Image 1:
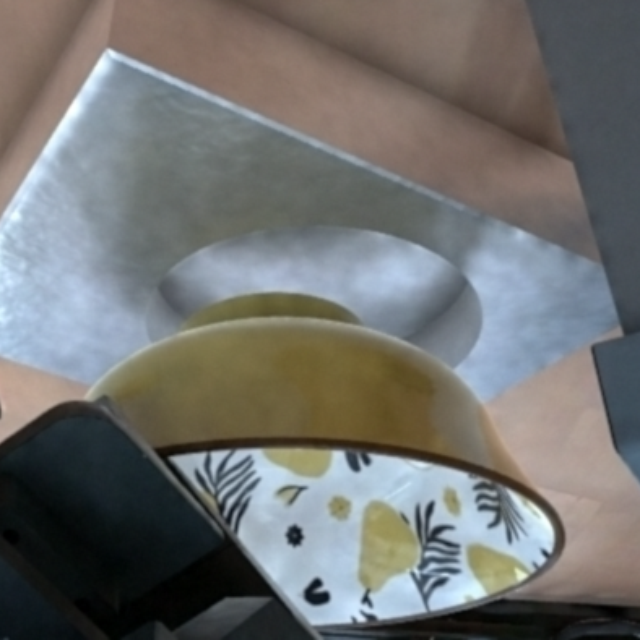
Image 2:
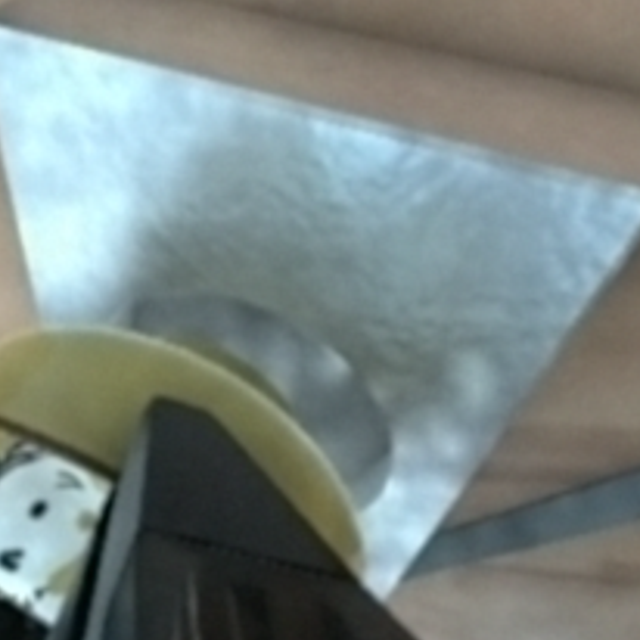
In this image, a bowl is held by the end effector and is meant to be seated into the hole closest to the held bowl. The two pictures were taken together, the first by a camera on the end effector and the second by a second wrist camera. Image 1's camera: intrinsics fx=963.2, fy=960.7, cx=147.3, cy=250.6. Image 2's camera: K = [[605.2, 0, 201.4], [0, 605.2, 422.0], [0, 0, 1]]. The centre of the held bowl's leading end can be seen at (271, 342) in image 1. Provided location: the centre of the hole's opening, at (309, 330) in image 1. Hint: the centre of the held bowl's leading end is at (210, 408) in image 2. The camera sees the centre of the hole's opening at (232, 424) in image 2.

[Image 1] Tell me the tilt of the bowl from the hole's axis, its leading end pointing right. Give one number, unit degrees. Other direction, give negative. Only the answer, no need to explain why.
-2
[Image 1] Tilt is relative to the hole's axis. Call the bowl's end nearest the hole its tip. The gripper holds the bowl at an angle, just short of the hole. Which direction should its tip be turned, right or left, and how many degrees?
Right, 2 degrees
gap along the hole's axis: 4.2 mm
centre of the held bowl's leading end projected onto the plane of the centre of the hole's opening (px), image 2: (217, 397)
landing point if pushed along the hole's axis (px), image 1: (271, 329)
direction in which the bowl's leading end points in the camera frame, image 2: [0.44, -0.73, 0.52]
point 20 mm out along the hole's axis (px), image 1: (311, 397)
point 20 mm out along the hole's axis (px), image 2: (200, 479)
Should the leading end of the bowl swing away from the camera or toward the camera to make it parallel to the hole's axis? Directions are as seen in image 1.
away
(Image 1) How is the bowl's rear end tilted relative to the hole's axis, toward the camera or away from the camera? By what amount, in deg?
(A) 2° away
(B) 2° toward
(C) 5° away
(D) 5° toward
A
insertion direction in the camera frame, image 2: [0.44, -0.70, 0.57]
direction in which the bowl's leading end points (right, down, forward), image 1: [0.04, -0.81, 0.59]
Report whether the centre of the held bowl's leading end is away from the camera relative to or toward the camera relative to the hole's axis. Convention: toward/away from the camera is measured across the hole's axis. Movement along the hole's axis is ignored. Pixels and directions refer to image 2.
toward
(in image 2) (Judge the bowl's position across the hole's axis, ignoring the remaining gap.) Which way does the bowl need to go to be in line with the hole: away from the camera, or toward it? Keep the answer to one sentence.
It needs to go away from the camera.
